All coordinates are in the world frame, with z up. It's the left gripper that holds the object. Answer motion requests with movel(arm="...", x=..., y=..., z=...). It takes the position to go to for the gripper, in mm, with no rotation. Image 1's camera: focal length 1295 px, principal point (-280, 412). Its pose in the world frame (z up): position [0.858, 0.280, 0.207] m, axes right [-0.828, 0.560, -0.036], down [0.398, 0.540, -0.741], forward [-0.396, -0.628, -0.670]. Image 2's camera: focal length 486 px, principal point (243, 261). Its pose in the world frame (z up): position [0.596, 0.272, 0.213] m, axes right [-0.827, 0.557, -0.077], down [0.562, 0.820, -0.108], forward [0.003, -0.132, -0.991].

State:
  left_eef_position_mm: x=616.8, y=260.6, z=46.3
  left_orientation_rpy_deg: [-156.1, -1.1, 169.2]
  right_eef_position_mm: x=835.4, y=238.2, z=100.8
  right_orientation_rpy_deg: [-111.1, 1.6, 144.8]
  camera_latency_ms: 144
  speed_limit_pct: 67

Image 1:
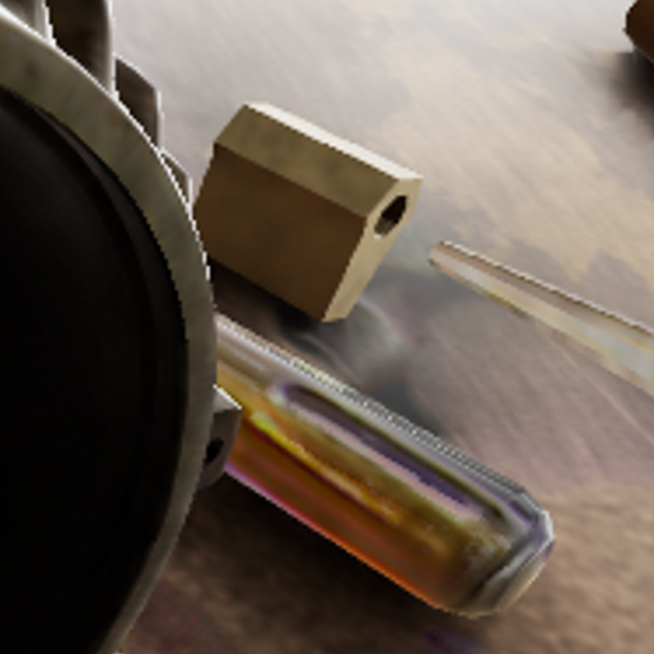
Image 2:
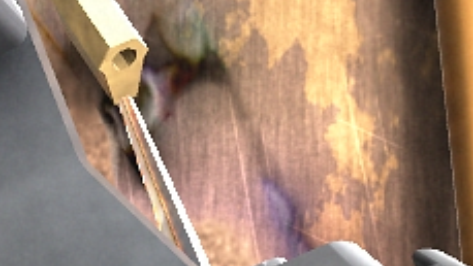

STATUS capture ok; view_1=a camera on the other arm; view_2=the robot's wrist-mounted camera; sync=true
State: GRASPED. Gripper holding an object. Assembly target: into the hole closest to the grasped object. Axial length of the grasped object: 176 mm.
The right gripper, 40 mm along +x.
movel(arm="right", x=875.4, y=238.2, z=100.8)
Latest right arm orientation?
[-111.1, 1.6, 144.8]
